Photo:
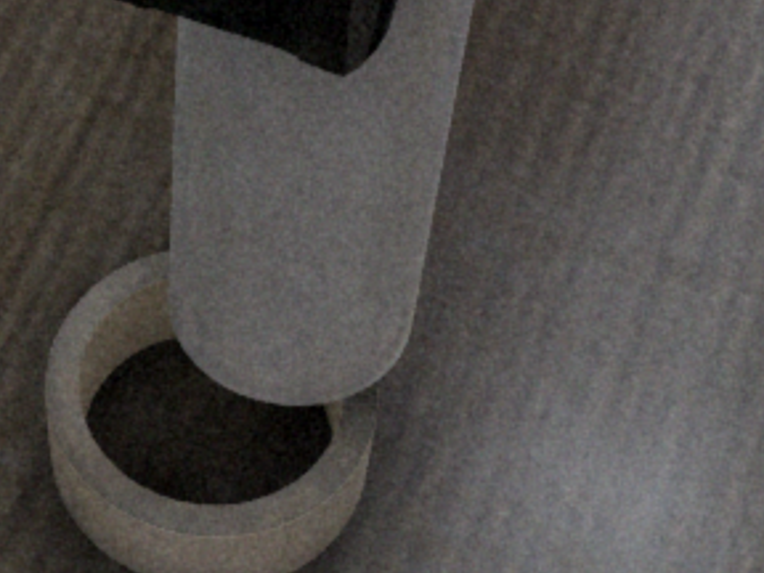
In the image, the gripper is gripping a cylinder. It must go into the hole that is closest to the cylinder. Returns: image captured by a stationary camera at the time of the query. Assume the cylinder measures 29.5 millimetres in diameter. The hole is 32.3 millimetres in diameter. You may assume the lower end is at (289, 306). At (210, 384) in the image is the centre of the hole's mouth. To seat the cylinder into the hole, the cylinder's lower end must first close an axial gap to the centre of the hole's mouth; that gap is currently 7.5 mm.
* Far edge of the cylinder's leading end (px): (295, 213)
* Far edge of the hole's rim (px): (220, 272)
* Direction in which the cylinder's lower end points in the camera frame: [0.06, 0.67, 0.74]
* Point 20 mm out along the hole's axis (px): (214, 299)
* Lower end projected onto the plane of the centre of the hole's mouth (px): (285, 337)
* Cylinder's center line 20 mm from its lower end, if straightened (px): (299, 215)

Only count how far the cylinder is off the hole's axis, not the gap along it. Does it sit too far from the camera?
Yes.

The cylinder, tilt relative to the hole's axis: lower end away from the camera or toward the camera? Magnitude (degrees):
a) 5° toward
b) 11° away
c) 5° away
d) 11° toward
a

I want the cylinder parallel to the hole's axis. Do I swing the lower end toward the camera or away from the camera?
Away
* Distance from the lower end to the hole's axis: 12 mm
